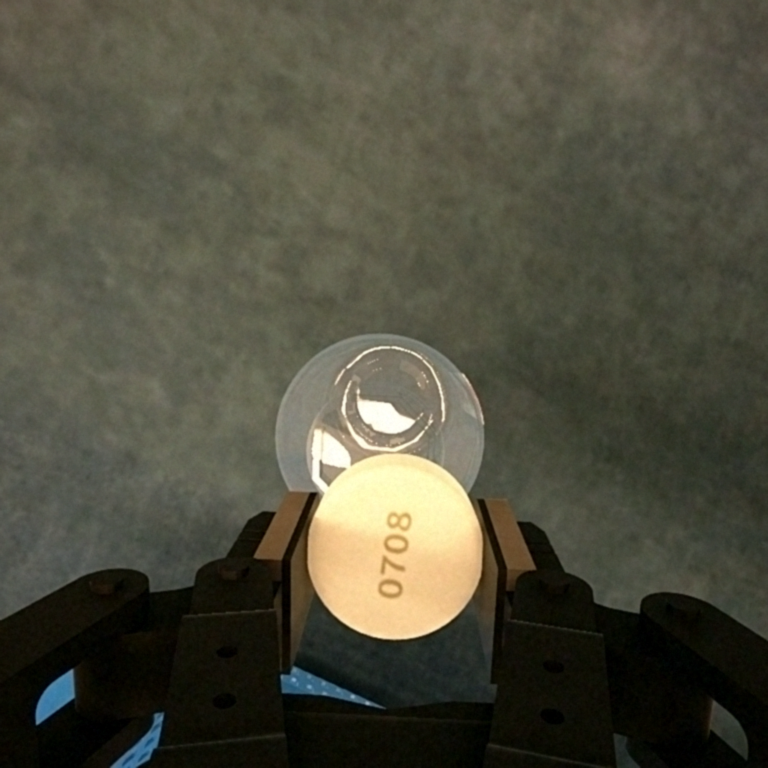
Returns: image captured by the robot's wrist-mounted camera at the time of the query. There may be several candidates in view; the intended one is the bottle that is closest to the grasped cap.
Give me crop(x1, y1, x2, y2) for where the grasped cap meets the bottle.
crop(170, 300, 540, 670)
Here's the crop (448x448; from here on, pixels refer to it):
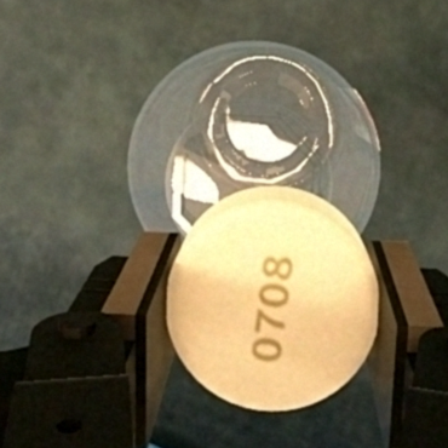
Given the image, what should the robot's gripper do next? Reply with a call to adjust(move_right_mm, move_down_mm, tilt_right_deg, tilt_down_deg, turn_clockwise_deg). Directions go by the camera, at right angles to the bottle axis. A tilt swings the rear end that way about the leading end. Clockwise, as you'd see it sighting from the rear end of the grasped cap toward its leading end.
adjust(-5.2, -15.5, 0, -1, 0)
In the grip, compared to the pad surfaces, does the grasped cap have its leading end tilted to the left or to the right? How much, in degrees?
0°
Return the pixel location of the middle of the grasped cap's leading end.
[273, 280]
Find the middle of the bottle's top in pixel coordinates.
[246, 190]
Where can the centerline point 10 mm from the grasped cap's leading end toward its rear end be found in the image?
[272, 297]
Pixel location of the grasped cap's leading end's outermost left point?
[176, 279]
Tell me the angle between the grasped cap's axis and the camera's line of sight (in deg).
16
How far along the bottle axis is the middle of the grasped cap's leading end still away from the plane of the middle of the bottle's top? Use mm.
Can't tell exactly from nearly end-on: roughly 0 to 13 mm. A side view would settle it.
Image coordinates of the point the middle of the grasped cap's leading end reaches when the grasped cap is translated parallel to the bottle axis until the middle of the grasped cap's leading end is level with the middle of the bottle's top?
[273, 269]
